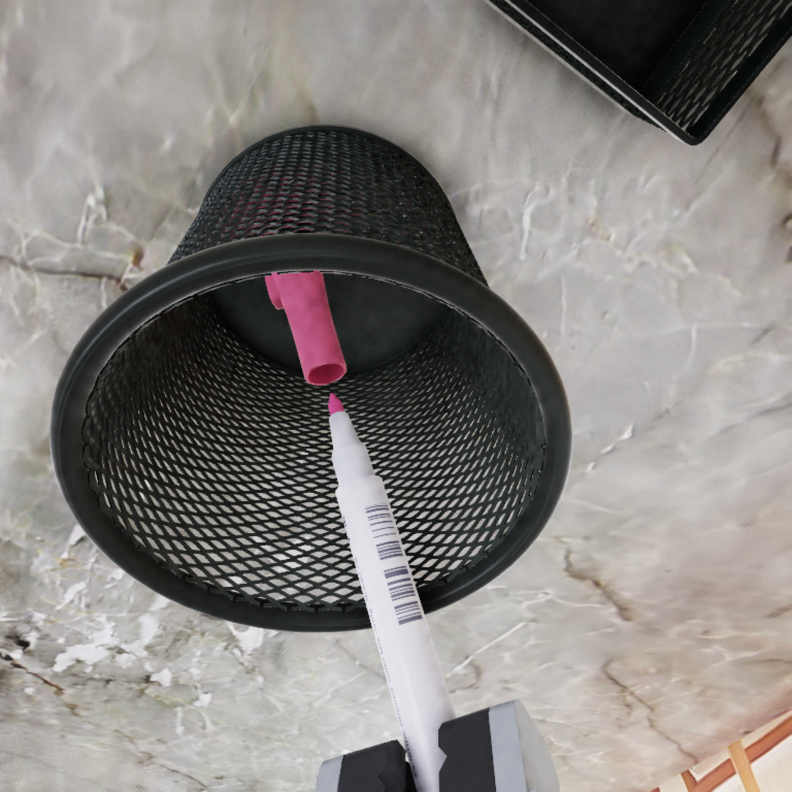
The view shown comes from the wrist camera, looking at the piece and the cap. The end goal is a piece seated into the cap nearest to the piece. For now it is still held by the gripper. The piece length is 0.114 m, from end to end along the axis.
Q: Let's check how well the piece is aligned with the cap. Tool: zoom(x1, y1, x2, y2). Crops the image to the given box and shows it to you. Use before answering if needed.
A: zoom(250, 320, 430, 500)
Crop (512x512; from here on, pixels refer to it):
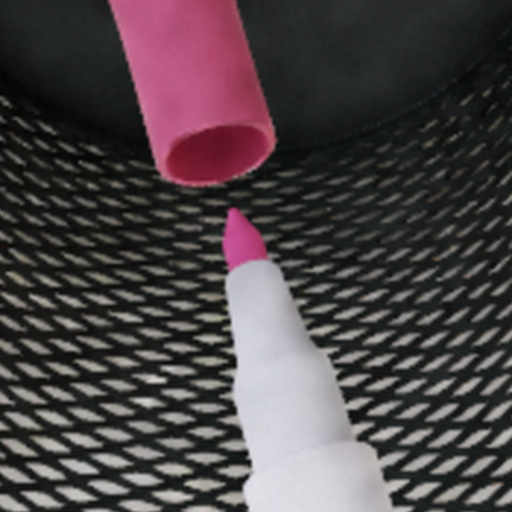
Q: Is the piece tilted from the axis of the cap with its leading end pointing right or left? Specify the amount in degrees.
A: 0 deg
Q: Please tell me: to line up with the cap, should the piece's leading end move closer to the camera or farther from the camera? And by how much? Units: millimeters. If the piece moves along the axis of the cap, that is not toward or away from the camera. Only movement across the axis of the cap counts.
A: 1.6 mm farther
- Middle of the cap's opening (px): [217, 153]
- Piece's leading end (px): [233, 210]
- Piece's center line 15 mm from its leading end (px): [279, 367]
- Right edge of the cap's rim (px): [268, 139]
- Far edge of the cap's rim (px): [224, 178]
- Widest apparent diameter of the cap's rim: 105 px
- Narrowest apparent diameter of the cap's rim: 52 px
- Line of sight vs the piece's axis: 62 deg
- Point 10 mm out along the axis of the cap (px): [245, 251]
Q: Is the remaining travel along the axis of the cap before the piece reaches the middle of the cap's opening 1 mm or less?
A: No
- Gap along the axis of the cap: 6.7 mm
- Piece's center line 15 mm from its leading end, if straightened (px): [278, 367]
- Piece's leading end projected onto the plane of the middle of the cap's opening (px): [214, 145]
